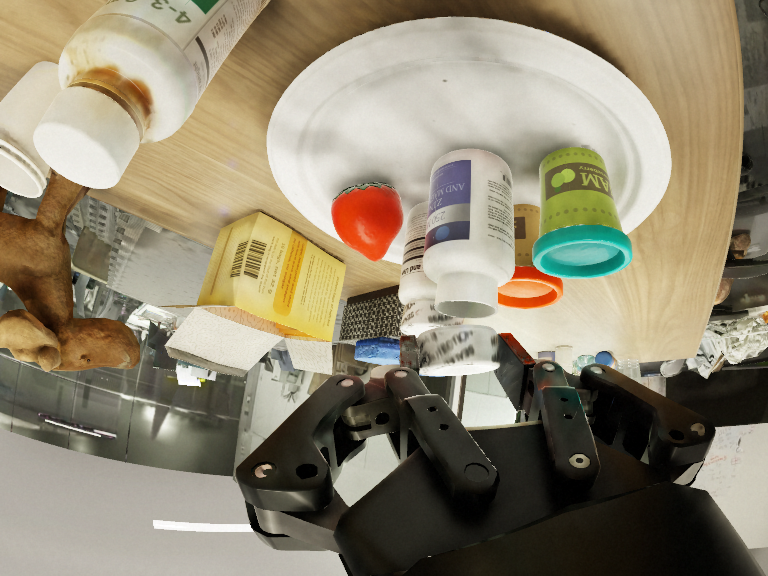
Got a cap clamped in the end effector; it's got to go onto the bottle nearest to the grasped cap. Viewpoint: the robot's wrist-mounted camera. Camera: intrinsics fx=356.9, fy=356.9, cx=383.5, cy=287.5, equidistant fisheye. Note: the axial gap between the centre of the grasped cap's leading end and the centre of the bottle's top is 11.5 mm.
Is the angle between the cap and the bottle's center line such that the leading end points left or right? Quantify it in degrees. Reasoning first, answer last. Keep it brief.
Leading end at (456, 334)
10 mm back along its center line: (458, 354)
If it were straight, that would be at (454, 354)
The difference has a component of 3.2 px right
At about 2.13 px/mm, that's 3.2 / 2.13 = 1.5 mm
Its rear end leans asin(1.5 / 10) = 9° that way, so its leading end points left
Final answer: 9 degrees left
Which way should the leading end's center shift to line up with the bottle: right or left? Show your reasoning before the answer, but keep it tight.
Leading end at (456, 334), bottle at (465, 310)
Gap along the axis ≈ 11.5 mm
Pushed straight on, it lands at (458, 310)
Its miss has a component of 7.2 px left
Scale that way ≈ 2.07 px/mm
Offset = 7.2 / 2.07 = 3.5 mm
Final answer: Right
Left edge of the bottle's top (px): (433, 307)
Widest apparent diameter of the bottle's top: 64 px
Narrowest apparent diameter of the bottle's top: 18 px
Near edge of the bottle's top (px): (467, 300)
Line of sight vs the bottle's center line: 74 degrees
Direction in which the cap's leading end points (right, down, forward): [-0.01, -0.93, 0.35]
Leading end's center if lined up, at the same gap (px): (464, 333)
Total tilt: 9 degrees
